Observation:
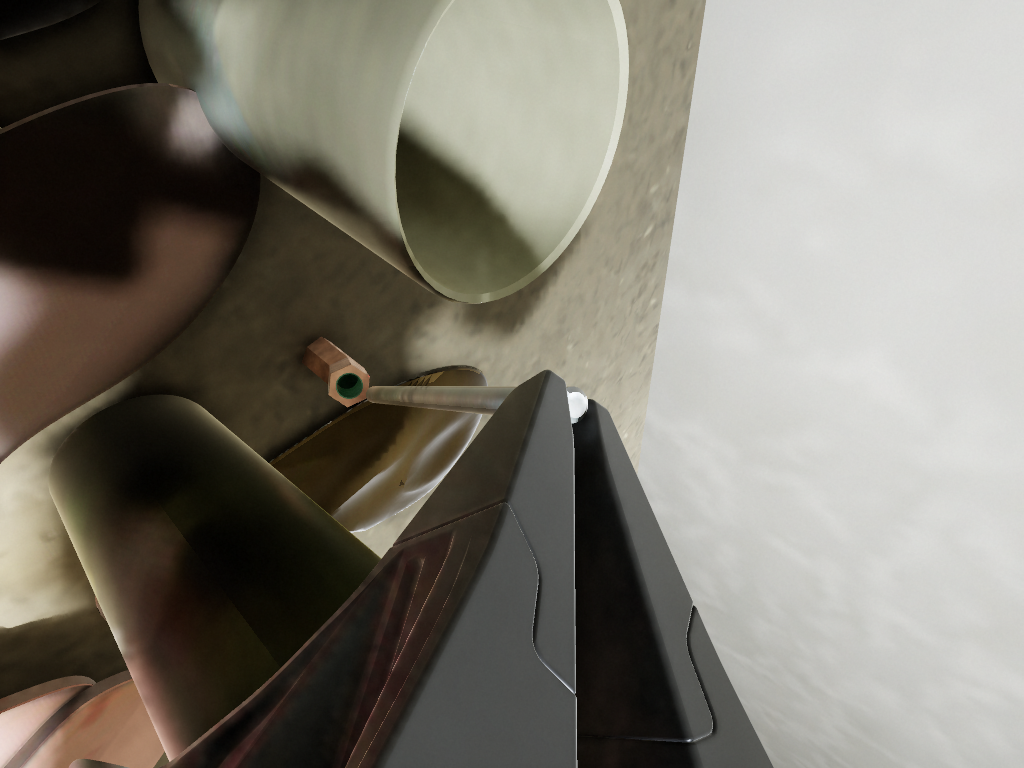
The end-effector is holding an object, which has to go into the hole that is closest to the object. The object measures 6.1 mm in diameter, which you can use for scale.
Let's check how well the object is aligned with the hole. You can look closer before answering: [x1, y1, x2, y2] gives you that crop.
[300, 340, 420, 460]
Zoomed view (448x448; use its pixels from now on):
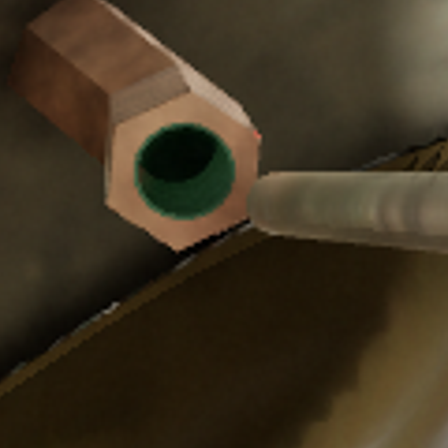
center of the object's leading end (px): (274,203)
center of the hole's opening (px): (184,171)
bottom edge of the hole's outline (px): (186,216)
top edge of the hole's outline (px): (182,126)
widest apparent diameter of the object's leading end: 62 px
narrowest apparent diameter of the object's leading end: 60 px
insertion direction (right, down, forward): [-0.31, -0.12, 0.94]
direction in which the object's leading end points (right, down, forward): [-0.45, 0.00, 0.89]

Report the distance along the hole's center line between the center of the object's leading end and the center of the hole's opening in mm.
Unclear when looking along the axis: about 0 to 13 mm. A side view would settle it.
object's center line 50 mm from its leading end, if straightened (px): (326,292)
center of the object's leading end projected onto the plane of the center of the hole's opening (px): (273,201)
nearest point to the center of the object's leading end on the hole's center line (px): (185,174)

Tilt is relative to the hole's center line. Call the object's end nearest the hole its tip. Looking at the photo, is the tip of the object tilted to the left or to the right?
To the left.

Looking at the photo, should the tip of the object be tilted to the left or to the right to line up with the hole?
To the right.

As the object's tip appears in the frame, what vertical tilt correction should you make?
Tip tilted up

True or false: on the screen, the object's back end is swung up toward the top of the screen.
True

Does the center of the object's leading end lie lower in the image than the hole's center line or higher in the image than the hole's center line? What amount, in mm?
lower, 3.4 mm

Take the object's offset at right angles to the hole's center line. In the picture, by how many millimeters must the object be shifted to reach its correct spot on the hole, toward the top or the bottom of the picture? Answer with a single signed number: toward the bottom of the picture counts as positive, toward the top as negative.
-3.4 mm

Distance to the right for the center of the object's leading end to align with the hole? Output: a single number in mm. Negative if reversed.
-8.5

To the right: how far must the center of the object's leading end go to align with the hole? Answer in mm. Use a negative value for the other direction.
-8.5
